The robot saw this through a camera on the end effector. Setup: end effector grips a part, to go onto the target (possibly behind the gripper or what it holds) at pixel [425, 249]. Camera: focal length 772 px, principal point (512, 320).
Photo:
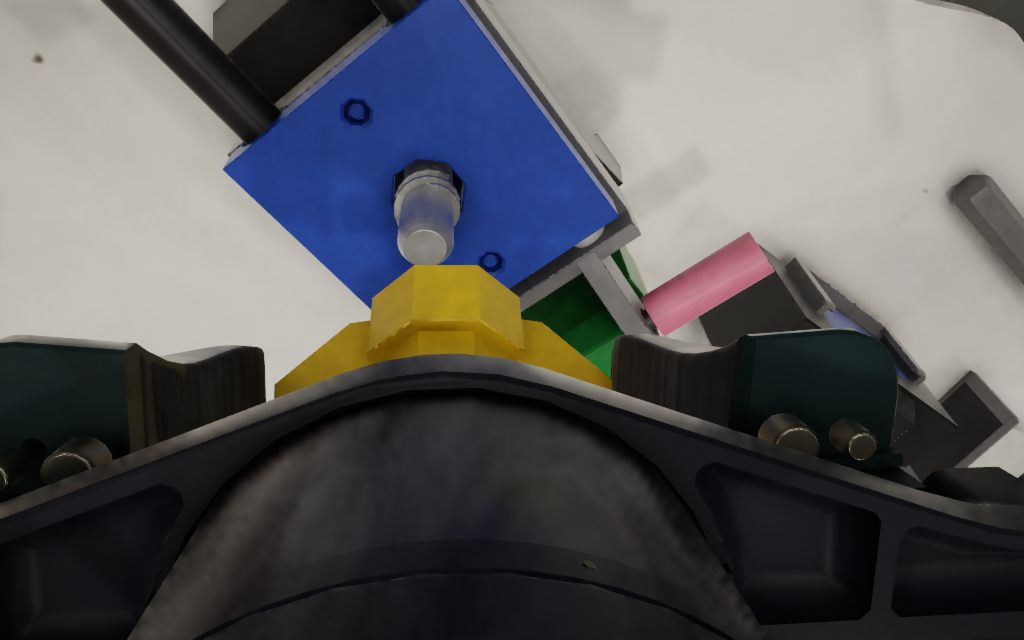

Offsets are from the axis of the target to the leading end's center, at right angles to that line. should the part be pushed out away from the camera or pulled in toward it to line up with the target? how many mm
pushed out away from the camera, 2.7 mm
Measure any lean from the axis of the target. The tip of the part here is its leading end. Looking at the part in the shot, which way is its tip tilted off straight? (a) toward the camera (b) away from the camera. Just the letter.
a
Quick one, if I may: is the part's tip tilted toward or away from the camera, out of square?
Toward
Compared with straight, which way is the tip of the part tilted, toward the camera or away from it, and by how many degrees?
Toward the camera, 9.9°
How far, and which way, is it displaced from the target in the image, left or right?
5.8 mm right
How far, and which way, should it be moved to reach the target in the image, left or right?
5.8 mm left
